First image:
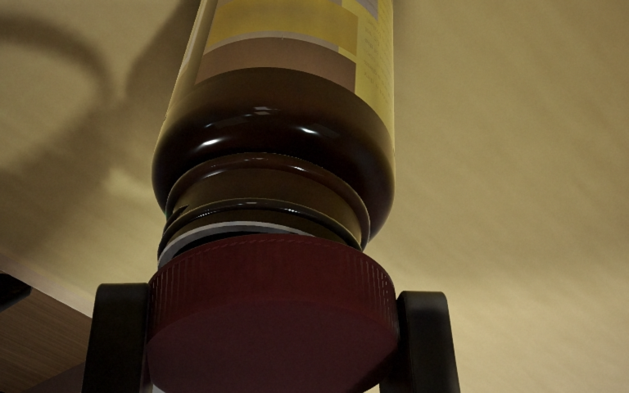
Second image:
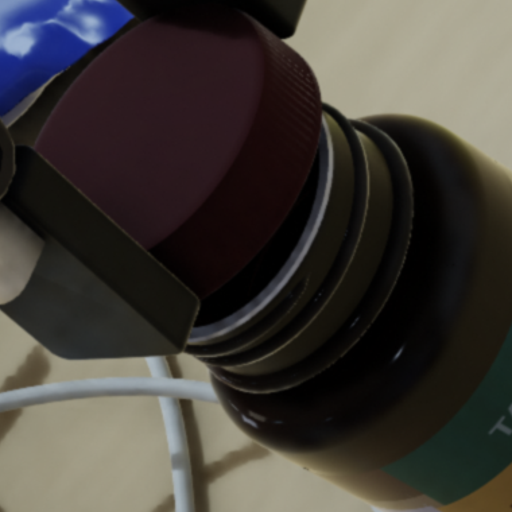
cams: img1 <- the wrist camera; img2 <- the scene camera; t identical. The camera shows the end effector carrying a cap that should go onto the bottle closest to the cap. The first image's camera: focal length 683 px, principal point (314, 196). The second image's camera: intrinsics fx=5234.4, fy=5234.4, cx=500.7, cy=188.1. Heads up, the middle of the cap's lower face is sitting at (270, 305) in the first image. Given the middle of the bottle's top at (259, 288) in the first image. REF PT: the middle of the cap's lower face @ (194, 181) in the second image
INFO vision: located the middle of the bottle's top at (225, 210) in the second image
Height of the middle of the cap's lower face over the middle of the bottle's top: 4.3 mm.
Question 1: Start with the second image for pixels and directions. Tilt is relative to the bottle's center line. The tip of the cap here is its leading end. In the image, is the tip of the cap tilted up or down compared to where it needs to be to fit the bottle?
down

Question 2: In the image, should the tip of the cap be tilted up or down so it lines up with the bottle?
up

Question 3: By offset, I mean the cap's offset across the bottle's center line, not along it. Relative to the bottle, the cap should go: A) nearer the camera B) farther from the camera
A

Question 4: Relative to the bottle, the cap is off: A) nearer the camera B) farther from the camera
B

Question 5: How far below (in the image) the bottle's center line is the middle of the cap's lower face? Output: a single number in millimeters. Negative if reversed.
-1.1

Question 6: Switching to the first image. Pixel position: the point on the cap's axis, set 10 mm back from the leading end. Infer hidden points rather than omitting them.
(271, 361)

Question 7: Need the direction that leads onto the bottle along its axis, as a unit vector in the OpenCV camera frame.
[0.07, -0.75, 0.65]

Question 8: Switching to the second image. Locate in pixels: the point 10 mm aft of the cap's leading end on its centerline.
(143, 139)

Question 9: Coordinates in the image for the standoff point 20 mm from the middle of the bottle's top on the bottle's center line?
(114, 144)

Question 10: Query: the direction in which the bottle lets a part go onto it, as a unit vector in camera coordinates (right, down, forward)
[0.65, 0.41, 0.64]

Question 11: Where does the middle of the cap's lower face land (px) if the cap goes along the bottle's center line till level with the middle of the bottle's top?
(218, 195)

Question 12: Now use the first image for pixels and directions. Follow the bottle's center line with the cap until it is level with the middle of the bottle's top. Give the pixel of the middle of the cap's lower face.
(273, 283)

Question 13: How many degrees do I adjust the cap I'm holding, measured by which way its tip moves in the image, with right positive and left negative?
7°

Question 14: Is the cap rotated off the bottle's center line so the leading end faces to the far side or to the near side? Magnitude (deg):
1° to the near side
